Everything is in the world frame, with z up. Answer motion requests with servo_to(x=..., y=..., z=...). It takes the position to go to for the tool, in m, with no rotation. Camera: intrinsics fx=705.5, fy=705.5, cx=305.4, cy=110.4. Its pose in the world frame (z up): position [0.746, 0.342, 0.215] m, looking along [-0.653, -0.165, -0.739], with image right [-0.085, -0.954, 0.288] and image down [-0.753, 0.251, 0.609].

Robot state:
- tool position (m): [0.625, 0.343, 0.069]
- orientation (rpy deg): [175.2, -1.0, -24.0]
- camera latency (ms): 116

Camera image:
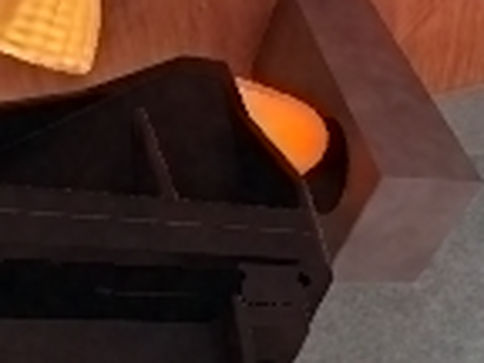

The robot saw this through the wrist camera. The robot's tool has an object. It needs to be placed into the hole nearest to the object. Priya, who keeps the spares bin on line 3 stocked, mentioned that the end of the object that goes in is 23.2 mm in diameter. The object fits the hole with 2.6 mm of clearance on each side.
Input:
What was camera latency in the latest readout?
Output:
116 ms
